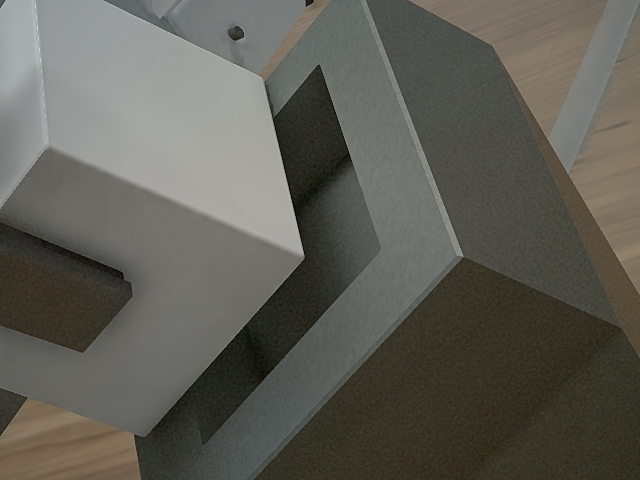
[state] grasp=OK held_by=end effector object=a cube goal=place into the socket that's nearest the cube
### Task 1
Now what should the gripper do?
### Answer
Move the cube 6.0 mm toward the top of the picture and 22.2 mm nearer to the camera. Then slide it straight in.
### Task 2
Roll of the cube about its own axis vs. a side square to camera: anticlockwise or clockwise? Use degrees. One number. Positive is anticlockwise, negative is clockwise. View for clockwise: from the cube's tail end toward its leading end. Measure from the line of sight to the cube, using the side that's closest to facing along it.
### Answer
-35
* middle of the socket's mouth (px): [262, 250]
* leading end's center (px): [205, 254]
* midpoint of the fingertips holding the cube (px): [90, 201]
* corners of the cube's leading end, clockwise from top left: [264, 77], [306, 258], [144, 439], [121, 252]
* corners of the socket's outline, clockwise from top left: [319, 62], [381, 249], [202, 446], [163, 251]
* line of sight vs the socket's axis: 60 deg
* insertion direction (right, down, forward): [0.78, 0.34, 0.52]
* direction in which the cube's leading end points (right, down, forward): [0.79, 0.35, 0.50]
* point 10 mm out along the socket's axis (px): [226, 235]
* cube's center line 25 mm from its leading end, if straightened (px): [117, 218]
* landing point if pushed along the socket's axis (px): [209, 256]
